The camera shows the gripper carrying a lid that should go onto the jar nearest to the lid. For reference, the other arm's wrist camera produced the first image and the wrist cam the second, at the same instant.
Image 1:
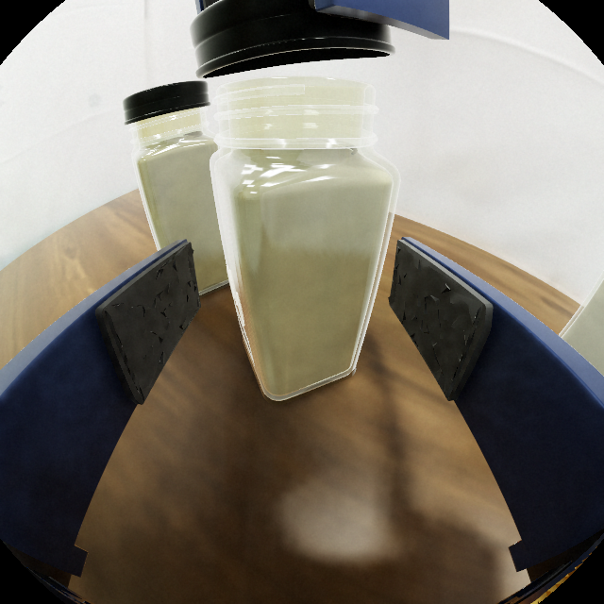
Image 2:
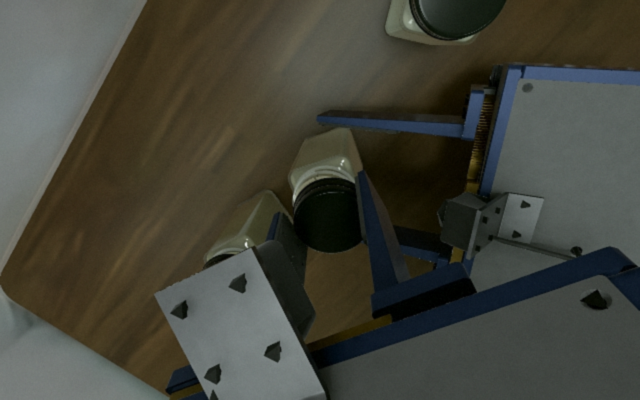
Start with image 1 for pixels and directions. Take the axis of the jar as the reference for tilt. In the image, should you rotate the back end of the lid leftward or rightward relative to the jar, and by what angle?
Rightward, 8°
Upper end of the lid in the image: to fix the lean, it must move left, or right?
right
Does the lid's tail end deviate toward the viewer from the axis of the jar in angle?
yes
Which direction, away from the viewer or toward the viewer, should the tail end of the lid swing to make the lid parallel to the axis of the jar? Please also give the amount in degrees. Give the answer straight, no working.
away, 5 deg
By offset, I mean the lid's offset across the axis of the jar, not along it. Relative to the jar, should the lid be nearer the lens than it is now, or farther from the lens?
Farther
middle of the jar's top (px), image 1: (296, 81)
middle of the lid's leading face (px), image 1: (295, 59)
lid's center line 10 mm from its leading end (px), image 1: (289, 19)
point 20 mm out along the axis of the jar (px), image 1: (296, 6)
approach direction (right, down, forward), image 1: [-0.01, 0.72, 0.69]
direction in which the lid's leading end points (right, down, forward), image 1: [0.13, 0.66, 0.74]
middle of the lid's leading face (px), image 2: (331, 210)
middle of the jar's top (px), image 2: (325, 206)
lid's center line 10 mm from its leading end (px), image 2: (332, 221)
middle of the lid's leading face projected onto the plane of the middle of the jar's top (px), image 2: (332, 206)
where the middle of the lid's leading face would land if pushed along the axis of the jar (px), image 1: (295, 80)
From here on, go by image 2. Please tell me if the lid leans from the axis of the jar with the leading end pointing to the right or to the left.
left
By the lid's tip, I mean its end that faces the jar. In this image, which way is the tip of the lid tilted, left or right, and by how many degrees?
Left, 5 degrees
